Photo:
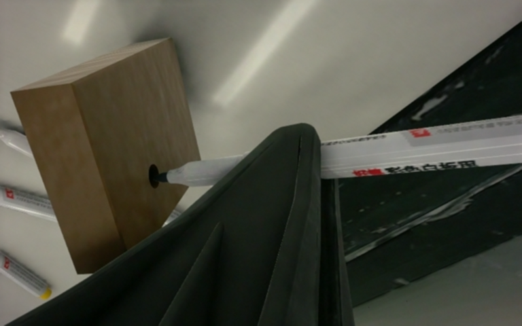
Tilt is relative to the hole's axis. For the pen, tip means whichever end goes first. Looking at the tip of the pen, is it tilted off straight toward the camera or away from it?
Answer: Away

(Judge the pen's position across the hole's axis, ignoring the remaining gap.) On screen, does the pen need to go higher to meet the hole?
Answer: Yes

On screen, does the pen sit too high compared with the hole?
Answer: No

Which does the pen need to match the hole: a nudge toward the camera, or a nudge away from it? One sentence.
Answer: It needs a nudge away from the camera.

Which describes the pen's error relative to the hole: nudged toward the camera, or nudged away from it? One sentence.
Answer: It's nudged toward the camera.
